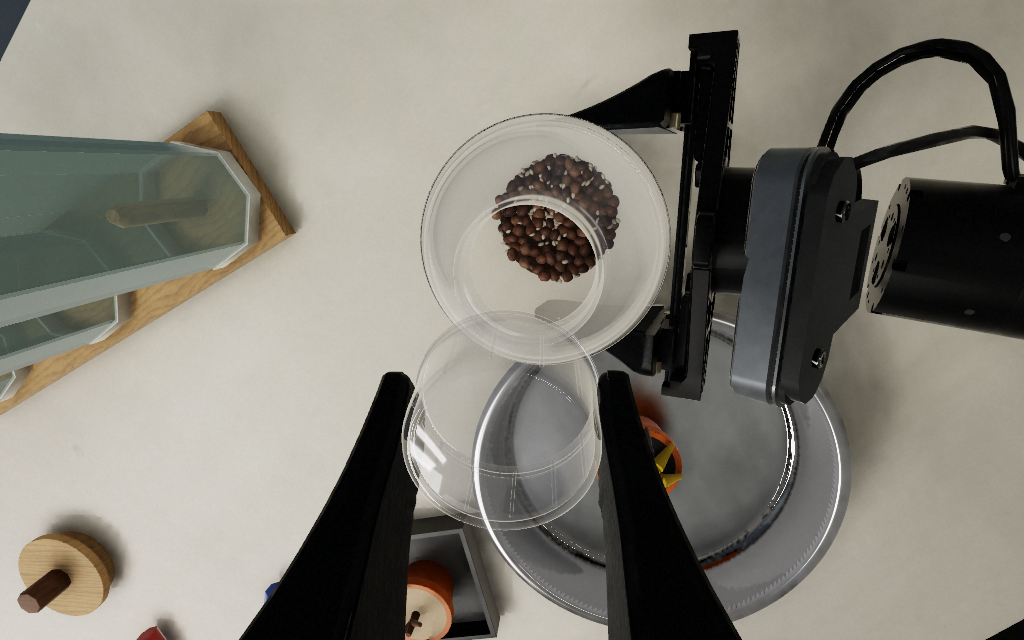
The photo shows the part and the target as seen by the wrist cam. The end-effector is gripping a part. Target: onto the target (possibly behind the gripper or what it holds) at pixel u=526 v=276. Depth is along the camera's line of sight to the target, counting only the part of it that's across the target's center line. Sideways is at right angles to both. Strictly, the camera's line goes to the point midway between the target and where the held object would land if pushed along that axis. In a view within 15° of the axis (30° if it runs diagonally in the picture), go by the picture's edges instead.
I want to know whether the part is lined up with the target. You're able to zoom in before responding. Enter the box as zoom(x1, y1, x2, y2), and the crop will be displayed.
zoom(280, 60, 810, 590)
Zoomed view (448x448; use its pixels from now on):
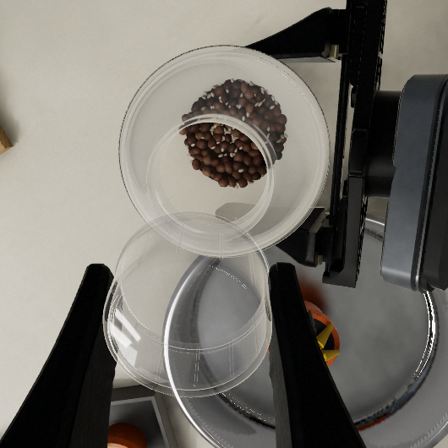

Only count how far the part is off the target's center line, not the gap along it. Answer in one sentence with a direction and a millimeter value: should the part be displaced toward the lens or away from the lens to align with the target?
It should be displaced 27.1 mm toward the lens.

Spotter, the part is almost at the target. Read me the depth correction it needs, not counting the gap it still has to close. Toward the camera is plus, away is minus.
+27.1 mm

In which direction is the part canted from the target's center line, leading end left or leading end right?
Left

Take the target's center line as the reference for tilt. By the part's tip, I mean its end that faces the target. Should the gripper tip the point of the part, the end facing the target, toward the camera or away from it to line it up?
Away from it
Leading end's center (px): (192, 283)
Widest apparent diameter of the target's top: 129 px
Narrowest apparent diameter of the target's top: 124 px
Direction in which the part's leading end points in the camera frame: [0.06, -0.37, 0.93]
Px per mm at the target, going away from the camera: 3.1
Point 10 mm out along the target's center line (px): (205, 189)
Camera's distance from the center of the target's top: 14.4 cm

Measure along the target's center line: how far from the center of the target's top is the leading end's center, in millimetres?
Unclear when looking along the axis: probably 8 to 24 mm. A look from the side would settle it.
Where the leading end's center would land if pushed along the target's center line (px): (198, 264)
